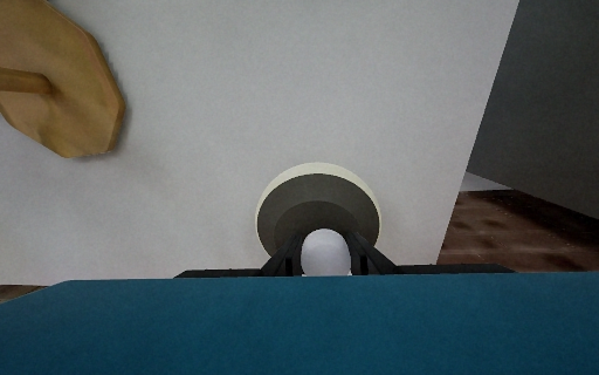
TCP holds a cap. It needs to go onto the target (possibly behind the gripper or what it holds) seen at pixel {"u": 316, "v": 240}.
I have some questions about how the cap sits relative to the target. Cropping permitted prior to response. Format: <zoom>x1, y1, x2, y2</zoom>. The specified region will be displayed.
<zoom>230, 120, 430, 320</zoom>
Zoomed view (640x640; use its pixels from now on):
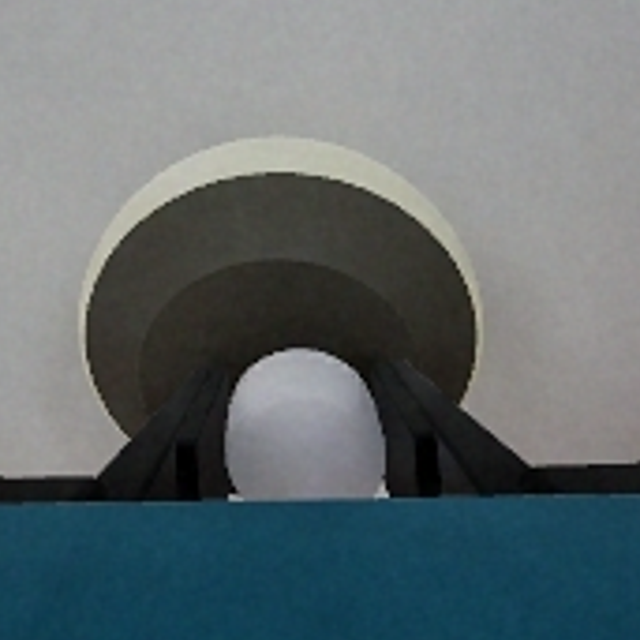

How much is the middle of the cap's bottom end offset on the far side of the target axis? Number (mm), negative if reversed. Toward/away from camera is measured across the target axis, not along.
-4.9

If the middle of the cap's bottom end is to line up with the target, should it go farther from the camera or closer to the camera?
Farther

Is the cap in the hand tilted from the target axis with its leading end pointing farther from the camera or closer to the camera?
Farther

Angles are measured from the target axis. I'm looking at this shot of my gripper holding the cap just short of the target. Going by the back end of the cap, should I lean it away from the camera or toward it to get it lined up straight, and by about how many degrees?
Away from the camera, 12°
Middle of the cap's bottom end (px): (301, 415)
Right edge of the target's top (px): (423, 380)
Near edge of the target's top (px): (267, 256)
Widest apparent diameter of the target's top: 288 px
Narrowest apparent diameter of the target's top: 232 px
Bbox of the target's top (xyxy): [135, 256, 423, 489]
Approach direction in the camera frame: [0.07, -0.38, 0.92]
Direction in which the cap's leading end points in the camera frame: [0.10, -0.18, 0.98]
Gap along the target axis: 16.5 mm
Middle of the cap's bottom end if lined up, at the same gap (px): (278, 433)
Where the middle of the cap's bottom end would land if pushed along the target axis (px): (297, 367)
